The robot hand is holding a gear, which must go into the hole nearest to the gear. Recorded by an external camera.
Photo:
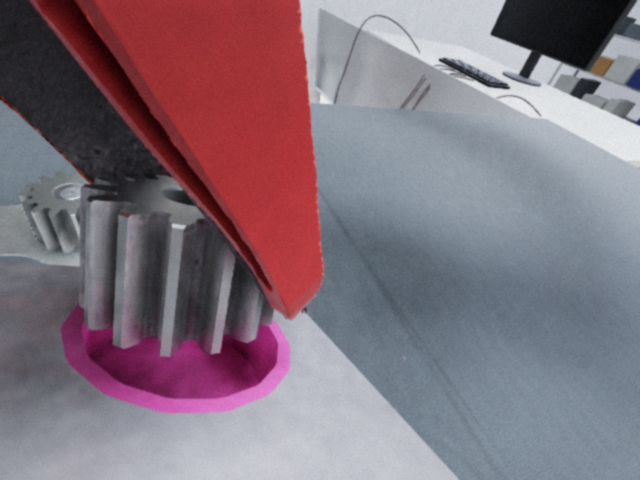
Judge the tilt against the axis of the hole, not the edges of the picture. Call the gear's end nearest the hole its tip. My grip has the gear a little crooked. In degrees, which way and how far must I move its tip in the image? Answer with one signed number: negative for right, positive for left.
8°
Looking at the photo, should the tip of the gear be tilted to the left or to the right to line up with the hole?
To the left.
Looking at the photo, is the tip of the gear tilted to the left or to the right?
To the right.
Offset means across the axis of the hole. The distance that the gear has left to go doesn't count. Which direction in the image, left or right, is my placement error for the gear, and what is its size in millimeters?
Left, 2.9 mm
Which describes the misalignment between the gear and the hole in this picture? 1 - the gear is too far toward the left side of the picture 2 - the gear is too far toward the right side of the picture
1
